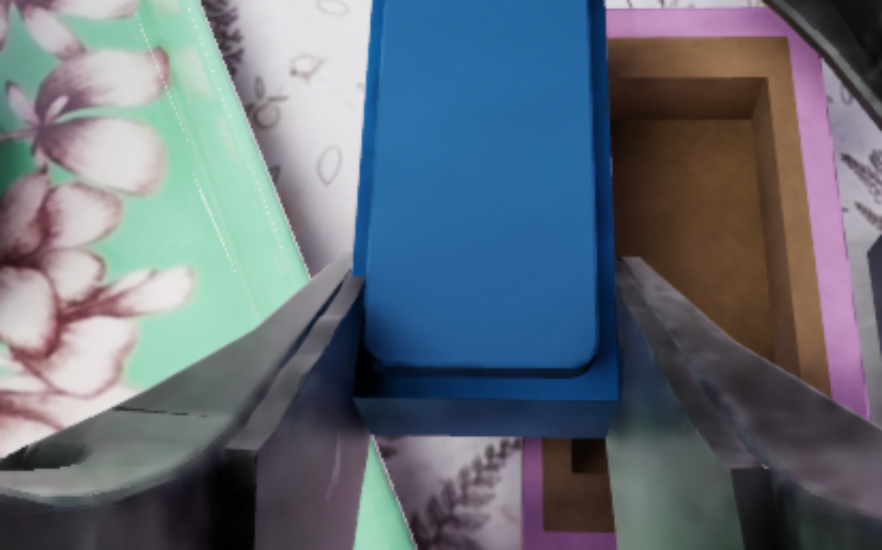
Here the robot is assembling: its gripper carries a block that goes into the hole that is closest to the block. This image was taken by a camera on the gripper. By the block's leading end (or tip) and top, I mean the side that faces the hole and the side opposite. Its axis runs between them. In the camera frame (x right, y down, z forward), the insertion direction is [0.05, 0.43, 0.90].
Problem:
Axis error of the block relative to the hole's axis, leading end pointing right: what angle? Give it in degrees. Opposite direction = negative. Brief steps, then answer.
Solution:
Leading end at (488,214)
20 mm back along its center line: (484,148)
If it were straight, that would be at (483,148)
The difference has a component of 0.9 px right
At about 7.88 px/mm, that's 0.9 / 7.88 = 0.1 mm
Its top leans asin(0.1 / 20) = 0° that way
Answer: 0
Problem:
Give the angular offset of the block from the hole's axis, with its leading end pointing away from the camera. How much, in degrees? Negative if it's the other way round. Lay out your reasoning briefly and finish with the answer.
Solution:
If it were straight, the block would be seen about 25° from end-on
It's seen about 24° from end-on
Its top leans 25 - 24 = 1° towards the camera, so its leading end points away from the camera
Answer: 1
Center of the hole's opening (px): (677,259)
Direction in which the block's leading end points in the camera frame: [0.04, 0.42, 0.90]
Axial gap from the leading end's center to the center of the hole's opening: 15.7 mm
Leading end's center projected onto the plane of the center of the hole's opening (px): (491,255)
